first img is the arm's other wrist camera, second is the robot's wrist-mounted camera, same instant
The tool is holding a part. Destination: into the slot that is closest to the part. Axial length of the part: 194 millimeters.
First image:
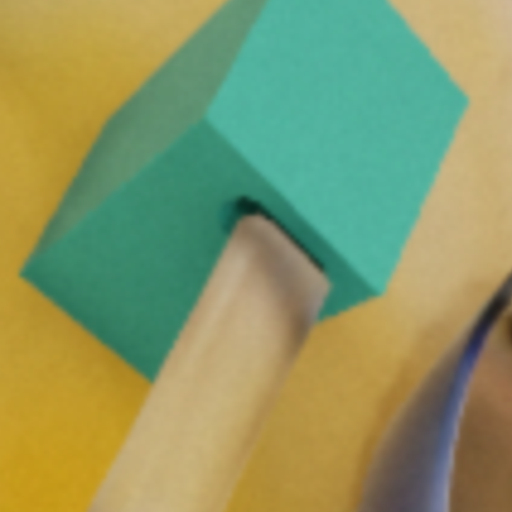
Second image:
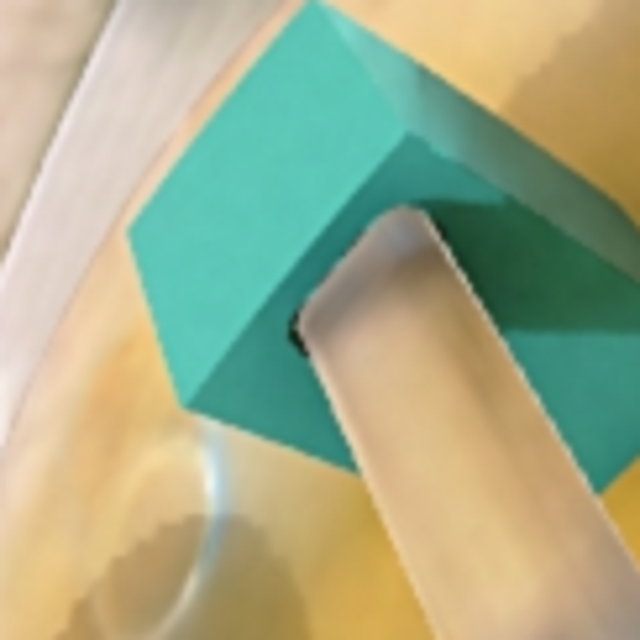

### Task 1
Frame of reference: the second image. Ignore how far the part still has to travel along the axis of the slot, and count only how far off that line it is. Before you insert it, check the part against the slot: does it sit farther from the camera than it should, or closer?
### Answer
Closer
